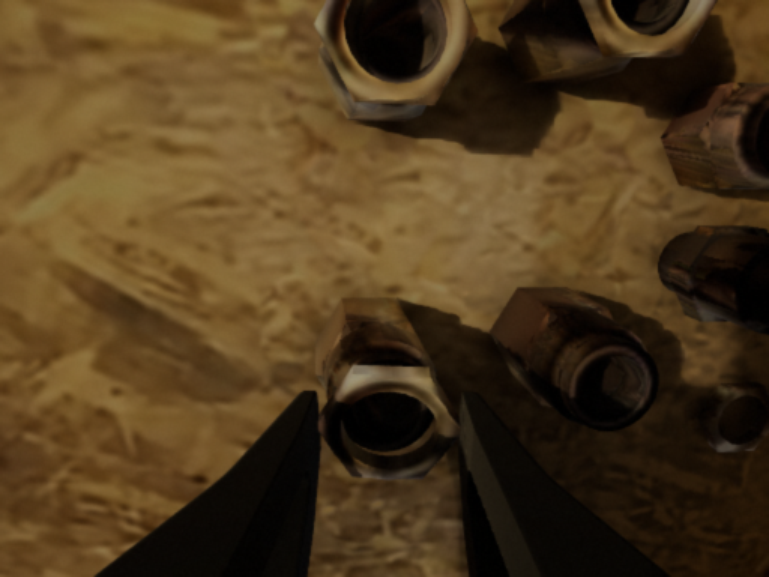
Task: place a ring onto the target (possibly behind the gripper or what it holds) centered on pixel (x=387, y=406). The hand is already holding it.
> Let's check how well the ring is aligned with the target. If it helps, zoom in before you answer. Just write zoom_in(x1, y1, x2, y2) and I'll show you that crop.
zoom_in(260, 320, 510, 570)
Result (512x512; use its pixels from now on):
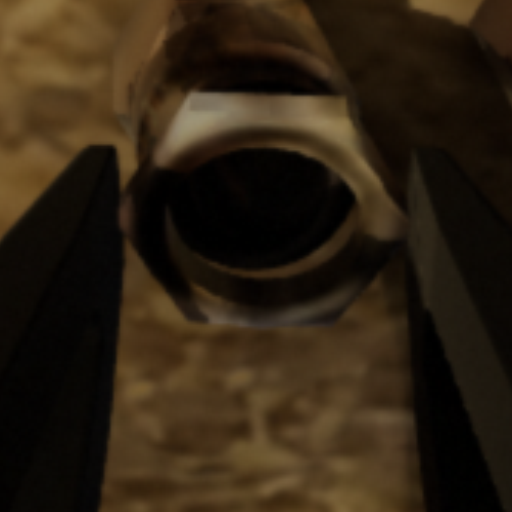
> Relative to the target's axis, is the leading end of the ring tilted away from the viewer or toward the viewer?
Toward
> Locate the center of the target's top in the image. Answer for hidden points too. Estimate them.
(260, 177)
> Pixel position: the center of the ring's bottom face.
(264, 203)
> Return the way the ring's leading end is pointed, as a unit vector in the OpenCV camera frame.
[0.02, -0.43, 0.90]
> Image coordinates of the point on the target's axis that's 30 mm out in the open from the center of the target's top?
(309, 342)
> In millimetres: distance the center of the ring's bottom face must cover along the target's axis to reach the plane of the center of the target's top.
5.3 mm
